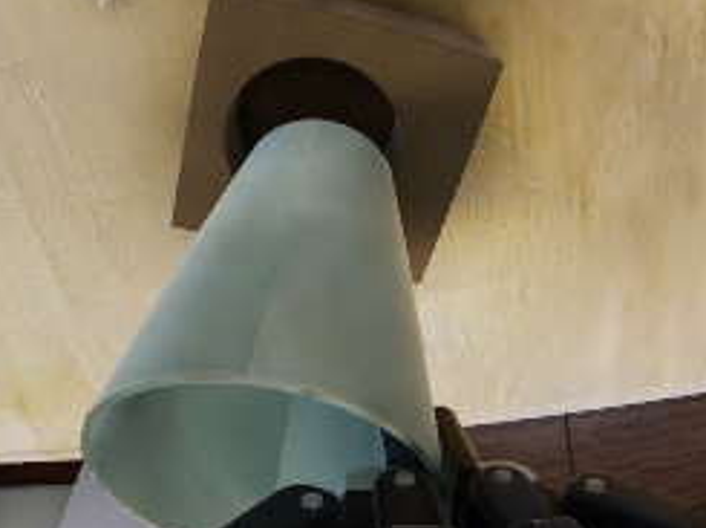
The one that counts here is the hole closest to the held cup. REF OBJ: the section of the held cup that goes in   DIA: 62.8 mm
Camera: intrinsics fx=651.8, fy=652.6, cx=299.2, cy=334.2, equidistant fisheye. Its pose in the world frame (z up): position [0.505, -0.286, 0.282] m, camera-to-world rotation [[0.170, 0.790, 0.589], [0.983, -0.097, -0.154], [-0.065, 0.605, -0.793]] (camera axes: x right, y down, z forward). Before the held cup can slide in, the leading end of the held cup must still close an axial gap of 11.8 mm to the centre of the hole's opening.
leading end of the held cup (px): [318, 183]
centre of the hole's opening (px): [311, 143]
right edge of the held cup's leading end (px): [391, 194]
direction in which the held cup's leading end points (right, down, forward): [0.13, -0.73, 0.67]
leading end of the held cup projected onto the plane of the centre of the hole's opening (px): [319, 170]
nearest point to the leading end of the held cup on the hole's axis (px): [309, 154]
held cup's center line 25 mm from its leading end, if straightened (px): [315, 213]

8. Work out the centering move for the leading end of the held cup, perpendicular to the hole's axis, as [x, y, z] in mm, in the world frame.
[-11.7, -1.3, 0.0]

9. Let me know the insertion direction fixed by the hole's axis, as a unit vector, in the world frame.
[0.00, 0.00, -1.00]

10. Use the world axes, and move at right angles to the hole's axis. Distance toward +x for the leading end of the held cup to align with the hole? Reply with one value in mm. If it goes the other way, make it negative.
-11.7

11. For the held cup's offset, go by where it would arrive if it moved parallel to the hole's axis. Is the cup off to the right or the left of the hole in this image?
The right

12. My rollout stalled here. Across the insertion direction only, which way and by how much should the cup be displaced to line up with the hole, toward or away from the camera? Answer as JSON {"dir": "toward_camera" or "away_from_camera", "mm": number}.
{"dir": "toward_camera", "mm": 11.0}

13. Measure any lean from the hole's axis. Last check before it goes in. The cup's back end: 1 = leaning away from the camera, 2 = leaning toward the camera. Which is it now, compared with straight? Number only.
1

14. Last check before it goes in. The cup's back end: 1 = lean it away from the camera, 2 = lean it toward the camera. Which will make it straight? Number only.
2

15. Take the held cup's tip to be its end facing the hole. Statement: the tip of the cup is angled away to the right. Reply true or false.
true

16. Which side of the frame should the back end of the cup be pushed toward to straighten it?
Right
